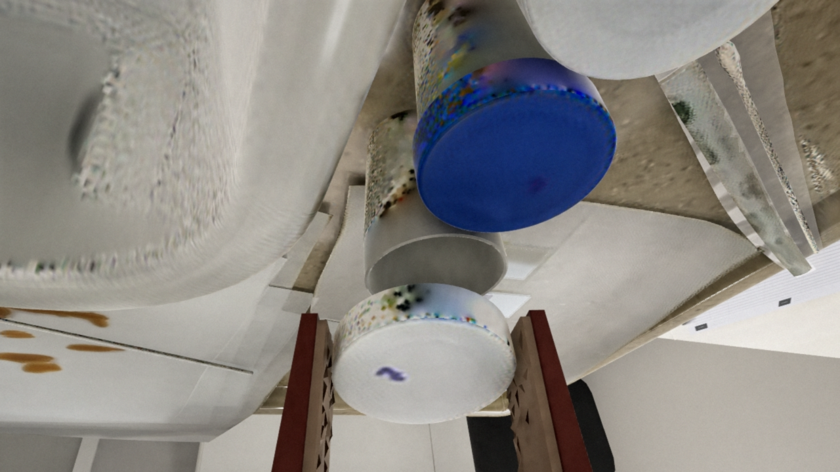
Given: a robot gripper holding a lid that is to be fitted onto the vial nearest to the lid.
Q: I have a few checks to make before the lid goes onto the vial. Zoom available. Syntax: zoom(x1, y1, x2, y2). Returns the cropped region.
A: zoom(250, 100, 550, 400)
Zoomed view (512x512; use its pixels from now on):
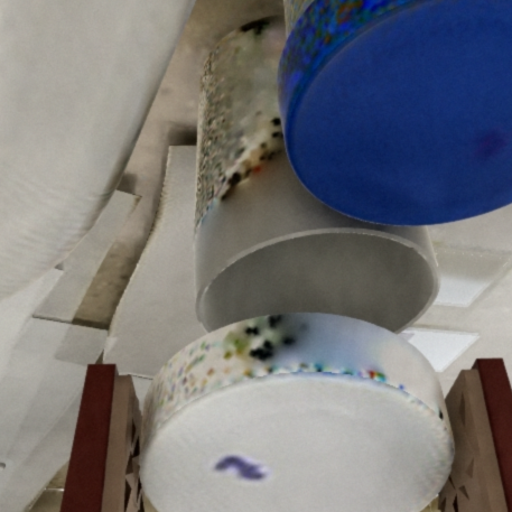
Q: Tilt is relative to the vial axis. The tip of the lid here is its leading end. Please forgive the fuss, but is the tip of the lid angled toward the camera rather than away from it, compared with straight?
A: No
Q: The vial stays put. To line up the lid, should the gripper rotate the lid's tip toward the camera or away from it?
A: Rotate the tip 14° toward the camera.
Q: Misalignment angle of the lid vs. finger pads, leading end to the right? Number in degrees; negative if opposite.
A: 0
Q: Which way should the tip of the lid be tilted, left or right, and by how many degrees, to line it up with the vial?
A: Left, 2 degrees
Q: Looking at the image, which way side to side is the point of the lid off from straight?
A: Right
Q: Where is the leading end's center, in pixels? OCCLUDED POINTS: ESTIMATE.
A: (293, 415)
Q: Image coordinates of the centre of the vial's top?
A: (319, 303)
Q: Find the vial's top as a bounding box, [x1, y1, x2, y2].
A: [196, 230, 441, 361]
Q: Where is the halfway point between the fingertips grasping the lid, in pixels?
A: (293, 404)
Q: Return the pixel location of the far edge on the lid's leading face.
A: (306, 496)
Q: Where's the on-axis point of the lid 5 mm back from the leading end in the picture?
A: (296, 444)
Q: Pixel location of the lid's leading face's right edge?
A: (441, 398)
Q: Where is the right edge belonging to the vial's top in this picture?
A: (441, 286)
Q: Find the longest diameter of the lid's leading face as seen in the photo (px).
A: 298
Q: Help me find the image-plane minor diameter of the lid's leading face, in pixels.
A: 186
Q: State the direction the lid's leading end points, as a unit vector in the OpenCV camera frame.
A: [-0.06, -0.64, 0.77]
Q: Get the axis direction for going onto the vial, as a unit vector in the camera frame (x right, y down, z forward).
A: [-0.11, -0.80, 0.59]
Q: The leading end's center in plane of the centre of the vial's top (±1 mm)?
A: No
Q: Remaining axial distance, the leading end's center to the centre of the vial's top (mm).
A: 17.9 mm
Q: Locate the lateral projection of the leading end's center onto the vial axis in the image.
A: (336, 409)
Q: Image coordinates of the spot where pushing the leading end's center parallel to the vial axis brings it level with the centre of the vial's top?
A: (280, 308)
